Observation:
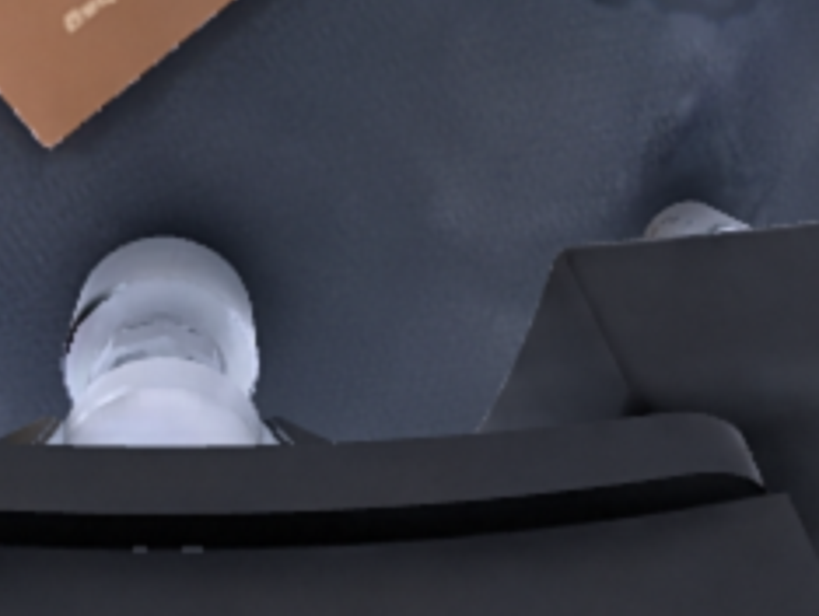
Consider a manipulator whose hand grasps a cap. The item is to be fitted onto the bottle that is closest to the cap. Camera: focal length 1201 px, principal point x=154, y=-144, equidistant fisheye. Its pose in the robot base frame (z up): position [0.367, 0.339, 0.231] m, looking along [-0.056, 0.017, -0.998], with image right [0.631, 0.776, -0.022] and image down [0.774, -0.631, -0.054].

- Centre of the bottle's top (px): x=157, y=401
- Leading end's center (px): x=163, y=442
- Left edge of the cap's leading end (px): x=64, y=437
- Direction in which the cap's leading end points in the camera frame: [0.01, 0.03, 1.00]
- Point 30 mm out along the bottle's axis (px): x=152, y=489
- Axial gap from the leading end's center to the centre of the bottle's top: 19.6 mm
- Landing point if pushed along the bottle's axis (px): x=165, y=389
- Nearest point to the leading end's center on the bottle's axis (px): x=154, y=455

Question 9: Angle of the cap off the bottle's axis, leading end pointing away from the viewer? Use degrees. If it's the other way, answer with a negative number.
-2

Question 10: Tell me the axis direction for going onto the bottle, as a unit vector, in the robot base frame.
[0.00, 0.00, -1.00]

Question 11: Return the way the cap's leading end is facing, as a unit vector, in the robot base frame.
[-0.03, 0.01, -1.00]

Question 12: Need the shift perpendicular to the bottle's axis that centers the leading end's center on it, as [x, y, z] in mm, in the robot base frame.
[0.8, -2.2, 0.0]

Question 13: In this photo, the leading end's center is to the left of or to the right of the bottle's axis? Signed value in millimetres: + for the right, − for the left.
1.2

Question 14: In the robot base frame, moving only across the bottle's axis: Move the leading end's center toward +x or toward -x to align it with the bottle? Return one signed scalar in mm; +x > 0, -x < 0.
0.8
